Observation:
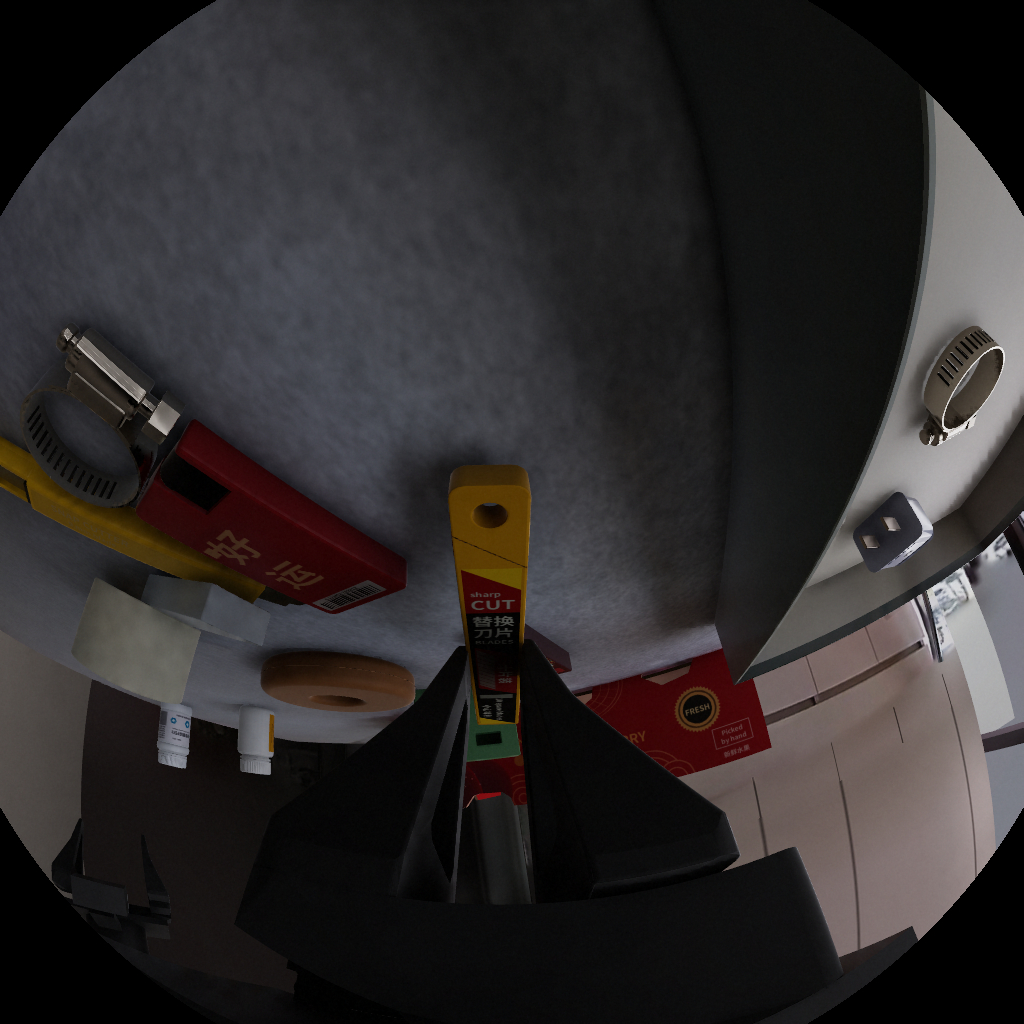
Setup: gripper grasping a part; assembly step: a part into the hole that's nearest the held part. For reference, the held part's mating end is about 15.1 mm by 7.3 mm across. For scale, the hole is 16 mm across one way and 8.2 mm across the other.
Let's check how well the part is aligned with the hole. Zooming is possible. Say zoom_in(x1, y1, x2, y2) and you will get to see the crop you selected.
zoom_in(410, 650, 540, 780)
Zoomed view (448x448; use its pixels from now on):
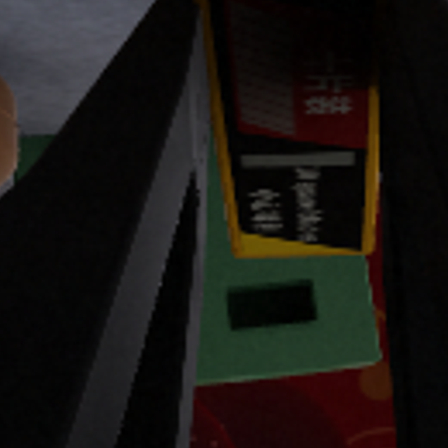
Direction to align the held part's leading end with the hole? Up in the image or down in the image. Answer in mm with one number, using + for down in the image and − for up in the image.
-0.7
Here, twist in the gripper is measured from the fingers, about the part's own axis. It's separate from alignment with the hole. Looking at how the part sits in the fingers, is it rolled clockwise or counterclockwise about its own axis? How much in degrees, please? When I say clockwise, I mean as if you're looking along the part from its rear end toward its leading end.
2 degrees counterclockwise
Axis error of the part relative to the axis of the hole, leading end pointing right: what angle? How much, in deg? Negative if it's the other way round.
4
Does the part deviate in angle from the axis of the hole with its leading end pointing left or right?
Right
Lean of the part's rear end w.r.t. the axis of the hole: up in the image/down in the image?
Up
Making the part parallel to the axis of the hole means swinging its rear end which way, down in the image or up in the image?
Down
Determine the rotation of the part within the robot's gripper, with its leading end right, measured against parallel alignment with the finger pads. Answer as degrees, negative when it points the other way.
1
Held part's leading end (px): x=301, y=228
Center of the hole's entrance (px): x=271, y=304
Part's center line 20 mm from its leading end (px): x=298, y=149
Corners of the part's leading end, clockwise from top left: x=231, y=200, x=370, y=196, x=373, y=255, x=232, y=259
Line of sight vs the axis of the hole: 5 degrees
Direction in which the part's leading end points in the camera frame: [-0.01, 0.79, 0.62]
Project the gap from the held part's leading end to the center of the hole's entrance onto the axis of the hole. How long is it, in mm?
Can't tell exactly from nearly end-on: probably 93 to 121 mm. A side view would settle it.
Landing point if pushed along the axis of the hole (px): x=271, y=308
